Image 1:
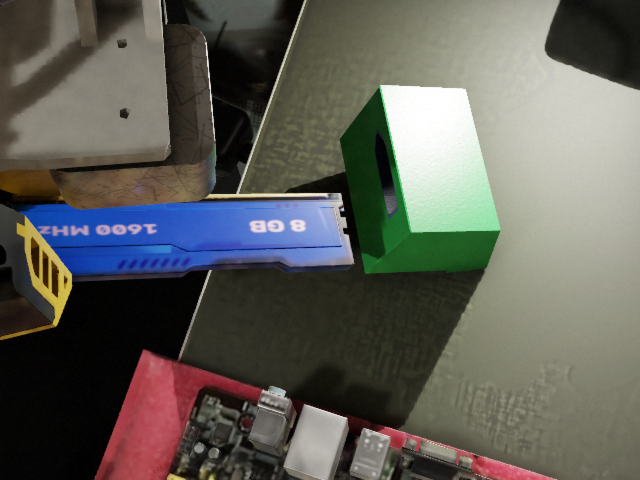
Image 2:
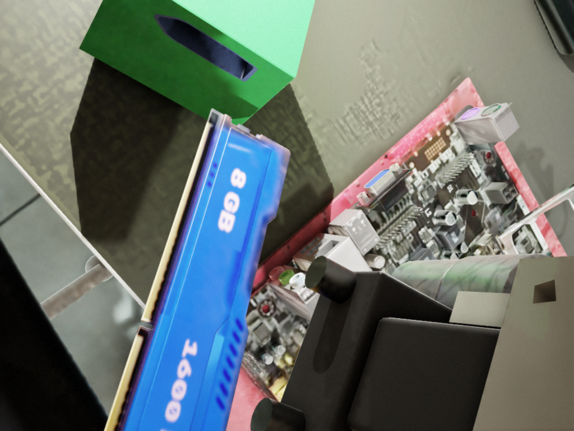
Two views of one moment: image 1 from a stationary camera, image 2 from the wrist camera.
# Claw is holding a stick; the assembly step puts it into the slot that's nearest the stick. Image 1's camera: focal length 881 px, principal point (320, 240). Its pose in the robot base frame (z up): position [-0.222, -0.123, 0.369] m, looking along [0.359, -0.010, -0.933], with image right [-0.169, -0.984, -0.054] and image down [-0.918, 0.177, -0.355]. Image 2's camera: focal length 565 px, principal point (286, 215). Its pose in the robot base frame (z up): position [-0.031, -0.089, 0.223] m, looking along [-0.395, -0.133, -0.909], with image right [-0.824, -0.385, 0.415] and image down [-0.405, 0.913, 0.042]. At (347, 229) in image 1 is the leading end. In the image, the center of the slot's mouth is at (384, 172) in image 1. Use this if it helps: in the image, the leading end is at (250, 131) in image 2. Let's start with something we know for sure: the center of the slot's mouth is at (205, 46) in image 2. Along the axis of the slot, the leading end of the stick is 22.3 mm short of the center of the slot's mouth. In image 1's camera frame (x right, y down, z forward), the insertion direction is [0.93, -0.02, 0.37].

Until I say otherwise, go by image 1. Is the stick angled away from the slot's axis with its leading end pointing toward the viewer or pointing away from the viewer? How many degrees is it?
0°
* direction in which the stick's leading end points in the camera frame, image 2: [0.19, -0.86, 0.48]
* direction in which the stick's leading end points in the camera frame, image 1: [0.93, -0.03, 0.37]
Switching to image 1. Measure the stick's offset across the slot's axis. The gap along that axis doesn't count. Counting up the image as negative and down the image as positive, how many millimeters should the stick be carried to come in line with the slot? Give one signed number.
-24.3 mm
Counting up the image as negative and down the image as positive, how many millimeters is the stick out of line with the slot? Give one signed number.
+24.3 mm
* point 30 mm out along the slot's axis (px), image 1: (320, 171)
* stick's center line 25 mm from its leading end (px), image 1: (290, 231)
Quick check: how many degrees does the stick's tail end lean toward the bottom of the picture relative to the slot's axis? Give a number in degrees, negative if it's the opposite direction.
0
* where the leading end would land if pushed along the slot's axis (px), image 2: (263, 85)
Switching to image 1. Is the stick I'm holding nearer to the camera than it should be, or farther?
It's nearer than it should be.
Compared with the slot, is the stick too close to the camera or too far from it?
Too close
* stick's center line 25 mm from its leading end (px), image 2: (234, 189)
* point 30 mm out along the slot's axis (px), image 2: (181, 110)
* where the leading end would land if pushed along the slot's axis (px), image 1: (395, 228)
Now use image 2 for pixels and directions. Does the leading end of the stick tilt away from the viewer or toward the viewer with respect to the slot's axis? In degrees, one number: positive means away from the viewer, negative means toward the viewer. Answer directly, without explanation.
0
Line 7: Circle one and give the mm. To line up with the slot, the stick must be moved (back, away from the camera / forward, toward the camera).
Forward, toward the camera, 8.8 mm
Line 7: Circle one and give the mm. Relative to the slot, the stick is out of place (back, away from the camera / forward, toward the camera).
Back, away from the camera, 8.8 mm
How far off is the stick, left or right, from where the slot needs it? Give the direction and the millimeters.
24.6 mm right
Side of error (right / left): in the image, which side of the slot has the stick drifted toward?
Right
